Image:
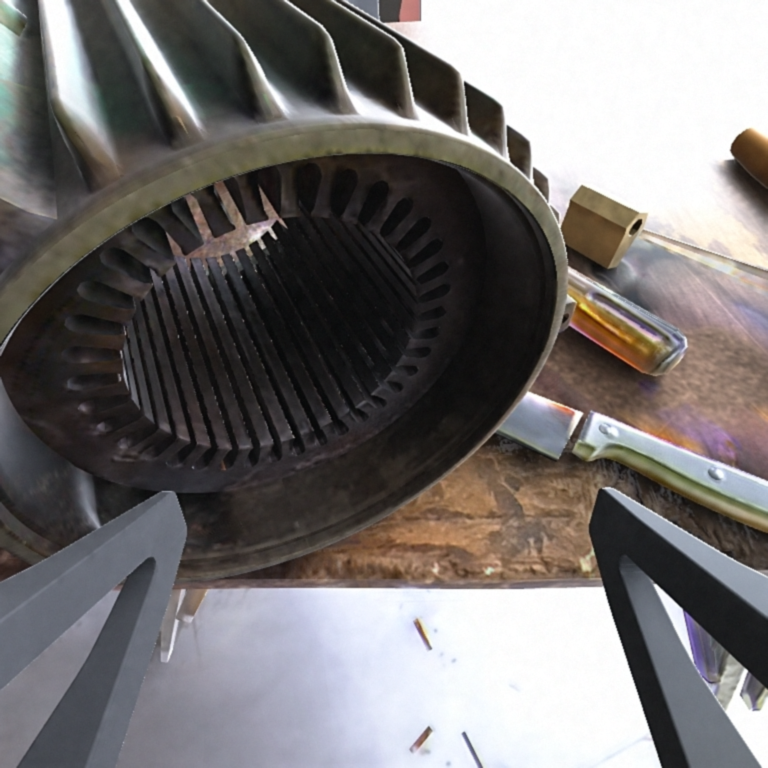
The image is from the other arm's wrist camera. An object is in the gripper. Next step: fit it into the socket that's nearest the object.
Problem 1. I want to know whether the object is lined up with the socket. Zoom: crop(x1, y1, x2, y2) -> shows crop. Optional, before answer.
crop(610, 160, 710, 260)
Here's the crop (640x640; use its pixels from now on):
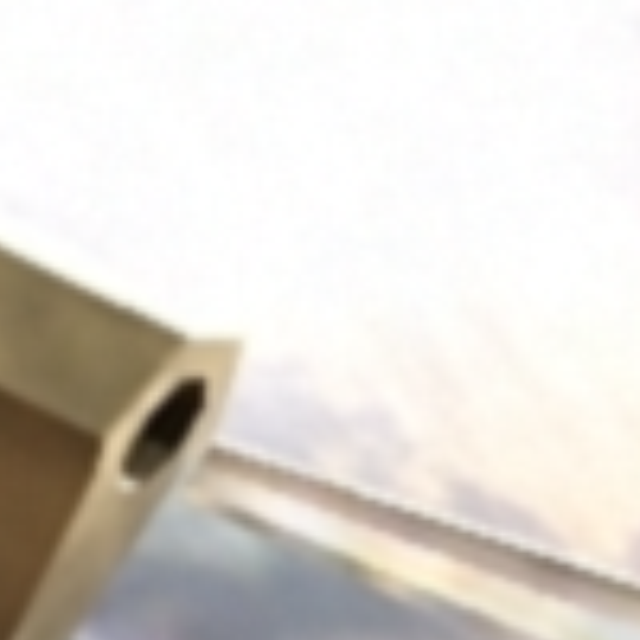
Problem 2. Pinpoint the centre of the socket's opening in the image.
[162, 433]
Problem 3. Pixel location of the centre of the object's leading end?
[200, 469]
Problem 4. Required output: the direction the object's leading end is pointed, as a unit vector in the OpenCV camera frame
[-0.70, -0.53, 0.48]
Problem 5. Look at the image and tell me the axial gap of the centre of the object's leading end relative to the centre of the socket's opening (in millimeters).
3.4
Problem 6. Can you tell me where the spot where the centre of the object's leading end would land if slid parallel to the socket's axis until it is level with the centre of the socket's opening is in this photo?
[169, 453]
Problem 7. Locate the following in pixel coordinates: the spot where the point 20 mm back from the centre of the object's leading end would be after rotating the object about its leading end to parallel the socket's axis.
[385, 564]
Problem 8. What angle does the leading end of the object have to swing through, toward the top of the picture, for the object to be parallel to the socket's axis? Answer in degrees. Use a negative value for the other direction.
+5.3
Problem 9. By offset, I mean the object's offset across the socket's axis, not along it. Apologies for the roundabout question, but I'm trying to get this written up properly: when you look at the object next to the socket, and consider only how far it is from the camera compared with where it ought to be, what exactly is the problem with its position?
It's too far from the camera
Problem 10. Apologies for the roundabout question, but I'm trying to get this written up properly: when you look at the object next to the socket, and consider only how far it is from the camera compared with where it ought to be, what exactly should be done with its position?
Move it closer to the camera
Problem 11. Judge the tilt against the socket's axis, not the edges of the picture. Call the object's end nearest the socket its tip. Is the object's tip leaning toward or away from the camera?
It's leaning toward the camera.
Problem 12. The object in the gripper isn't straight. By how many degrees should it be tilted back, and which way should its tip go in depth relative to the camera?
8.1°, tip away from the camera
